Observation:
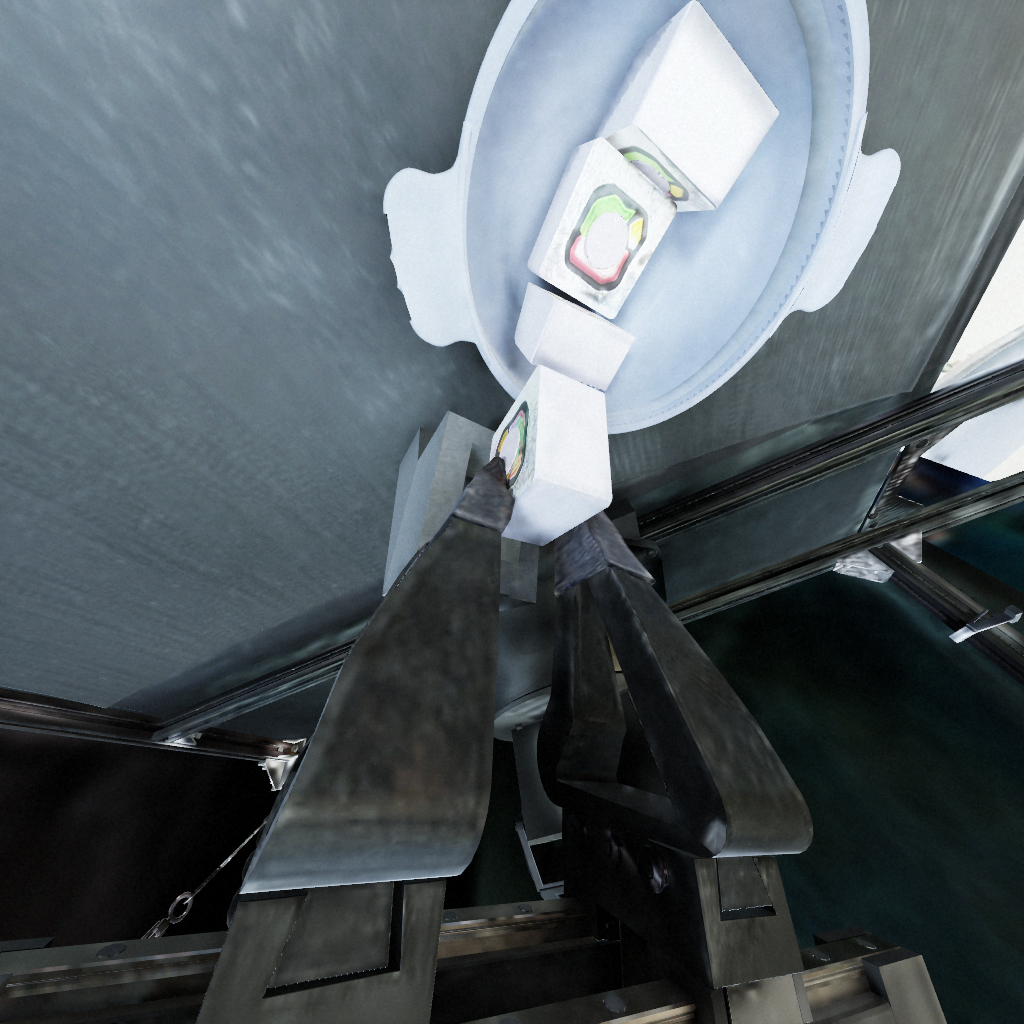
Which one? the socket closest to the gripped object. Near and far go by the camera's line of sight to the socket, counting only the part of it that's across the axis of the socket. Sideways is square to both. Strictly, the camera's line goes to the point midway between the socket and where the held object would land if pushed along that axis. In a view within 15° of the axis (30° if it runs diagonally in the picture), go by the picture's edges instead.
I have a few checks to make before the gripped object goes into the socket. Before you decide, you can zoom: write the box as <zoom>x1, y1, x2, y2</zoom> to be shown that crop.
<zoom>390, 370, 640, 620</zoom>
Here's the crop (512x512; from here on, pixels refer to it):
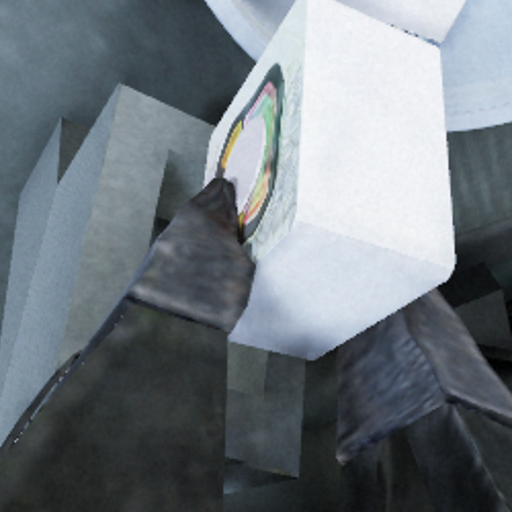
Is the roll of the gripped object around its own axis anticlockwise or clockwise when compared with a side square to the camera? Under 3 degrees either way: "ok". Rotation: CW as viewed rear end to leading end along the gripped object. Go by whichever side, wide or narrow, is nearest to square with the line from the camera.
Anticlockwise
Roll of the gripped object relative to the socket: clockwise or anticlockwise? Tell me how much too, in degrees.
Anticlockwise, 1 degree
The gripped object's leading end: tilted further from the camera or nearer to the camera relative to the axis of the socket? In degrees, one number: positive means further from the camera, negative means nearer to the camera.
4
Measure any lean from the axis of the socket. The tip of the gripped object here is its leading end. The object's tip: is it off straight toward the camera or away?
Away, by 4°.
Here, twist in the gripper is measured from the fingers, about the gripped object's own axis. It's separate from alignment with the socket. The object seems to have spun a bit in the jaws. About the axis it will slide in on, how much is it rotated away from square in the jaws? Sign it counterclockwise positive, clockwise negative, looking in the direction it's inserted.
4°
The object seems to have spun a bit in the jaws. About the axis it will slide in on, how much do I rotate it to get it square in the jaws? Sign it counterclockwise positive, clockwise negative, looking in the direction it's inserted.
-4°
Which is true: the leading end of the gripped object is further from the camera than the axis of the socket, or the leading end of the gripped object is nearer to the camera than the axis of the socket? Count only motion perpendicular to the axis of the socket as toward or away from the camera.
Further
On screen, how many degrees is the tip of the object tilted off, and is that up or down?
5°, down
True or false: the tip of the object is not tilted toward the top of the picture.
True
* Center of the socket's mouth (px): [214, 269]
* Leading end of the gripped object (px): [257, 245]
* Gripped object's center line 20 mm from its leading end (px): [313, 187]
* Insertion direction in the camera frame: [-0.51, 0.34, 0.79]
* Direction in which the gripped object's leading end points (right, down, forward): [-0.41, 0.38, 0.83]
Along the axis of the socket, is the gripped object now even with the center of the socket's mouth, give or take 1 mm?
No
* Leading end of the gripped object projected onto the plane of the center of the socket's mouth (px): [239, 259]
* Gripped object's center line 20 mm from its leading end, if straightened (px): [325, 192]
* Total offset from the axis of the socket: 6.0 mm
